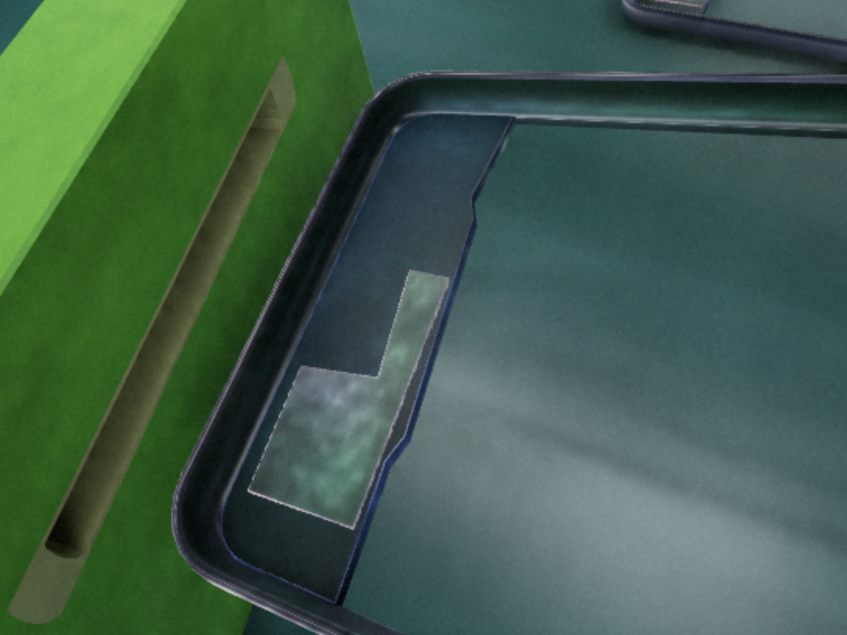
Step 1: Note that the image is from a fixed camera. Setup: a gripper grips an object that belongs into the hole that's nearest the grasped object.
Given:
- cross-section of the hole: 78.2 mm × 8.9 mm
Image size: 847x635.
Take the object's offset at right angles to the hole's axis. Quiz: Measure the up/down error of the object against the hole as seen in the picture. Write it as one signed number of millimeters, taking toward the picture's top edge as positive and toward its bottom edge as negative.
+3.5 mm
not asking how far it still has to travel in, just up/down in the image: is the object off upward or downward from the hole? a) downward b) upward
b
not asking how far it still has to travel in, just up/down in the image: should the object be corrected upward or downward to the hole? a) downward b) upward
a
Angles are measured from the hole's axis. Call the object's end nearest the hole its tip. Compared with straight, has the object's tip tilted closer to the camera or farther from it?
Farther from the camera.
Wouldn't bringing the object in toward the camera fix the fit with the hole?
No
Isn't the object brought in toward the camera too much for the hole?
Yes
